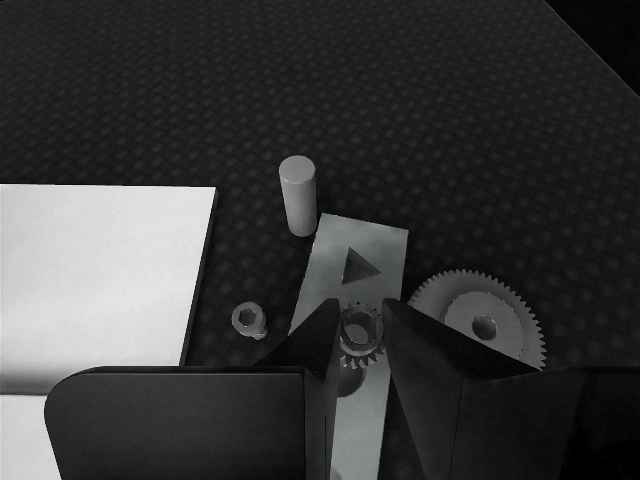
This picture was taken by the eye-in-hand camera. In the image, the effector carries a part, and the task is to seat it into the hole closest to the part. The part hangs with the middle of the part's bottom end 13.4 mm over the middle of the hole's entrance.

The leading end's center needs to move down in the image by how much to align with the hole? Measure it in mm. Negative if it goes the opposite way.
8.6
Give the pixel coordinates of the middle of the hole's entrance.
(337, 365)
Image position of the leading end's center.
(354, 337)
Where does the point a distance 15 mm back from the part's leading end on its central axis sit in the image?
(359, 330)
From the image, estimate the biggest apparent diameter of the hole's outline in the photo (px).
62
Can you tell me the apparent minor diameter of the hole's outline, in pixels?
57
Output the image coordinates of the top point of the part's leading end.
(353, 308)
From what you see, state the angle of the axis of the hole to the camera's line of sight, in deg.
7
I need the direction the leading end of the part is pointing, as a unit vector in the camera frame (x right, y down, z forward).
[-0.01, 0.44, 0.90]
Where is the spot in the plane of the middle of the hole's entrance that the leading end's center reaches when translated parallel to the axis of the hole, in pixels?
(351, 343)
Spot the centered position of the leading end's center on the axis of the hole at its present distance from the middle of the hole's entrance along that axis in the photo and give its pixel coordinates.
(339, 361)
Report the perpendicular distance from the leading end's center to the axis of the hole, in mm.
10.4
